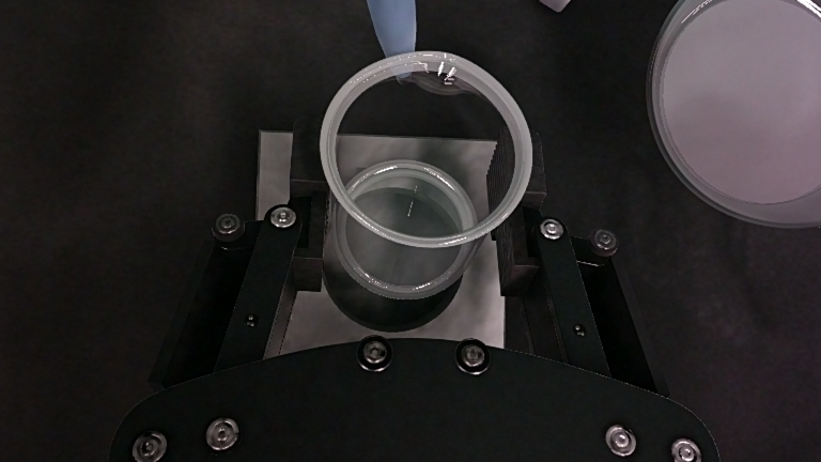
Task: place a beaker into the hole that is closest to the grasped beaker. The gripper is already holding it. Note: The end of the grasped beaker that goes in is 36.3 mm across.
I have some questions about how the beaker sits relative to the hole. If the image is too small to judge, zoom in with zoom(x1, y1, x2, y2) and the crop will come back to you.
zoom(130, 0, 520, 390)
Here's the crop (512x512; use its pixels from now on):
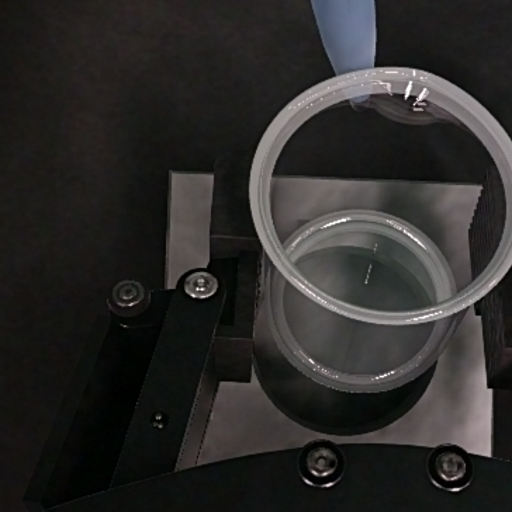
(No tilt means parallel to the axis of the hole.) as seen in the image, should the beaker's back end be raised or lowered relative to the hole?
it should be lowered.
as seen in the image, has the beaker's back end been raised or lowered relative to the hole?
it's been raised.
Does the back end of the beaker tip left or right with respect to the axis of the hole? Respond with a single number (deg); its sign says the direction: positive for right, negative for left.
+1.4
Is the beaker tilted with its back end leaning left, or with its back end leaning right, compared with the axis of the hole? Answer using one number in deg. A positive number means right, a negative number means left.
+1.4
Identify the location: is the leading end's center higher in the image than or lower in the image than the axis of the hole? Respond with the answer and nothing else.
Higher
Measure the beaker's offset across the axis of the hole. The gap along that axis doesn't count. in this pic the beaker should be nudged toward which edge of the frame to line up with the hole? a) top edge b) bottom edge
b
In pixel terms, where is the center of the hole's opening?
[345, 340]
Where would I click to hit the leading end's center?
[360, 302]
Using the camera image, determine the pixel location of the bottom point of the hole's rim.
[345, 436]
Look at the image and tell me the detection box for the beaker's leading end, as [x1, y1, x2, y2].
[265, 216, 453, 393]
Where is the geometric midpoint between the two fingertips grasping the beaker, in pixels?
[373, 206]
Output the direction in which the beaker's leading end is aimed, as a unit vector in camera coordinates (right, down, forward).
[-0.10, 0.33, 0.94]
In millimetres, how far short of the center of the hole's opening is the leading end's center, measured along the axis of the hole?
Unclear when looking along the axis: roughly 0 to 13 mm. A look from the side would settle it.
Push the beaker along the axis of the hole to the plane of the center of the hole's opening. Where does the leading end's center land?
[357, 303]
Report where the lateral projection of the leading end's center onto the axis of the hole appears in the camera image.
[347, 340]
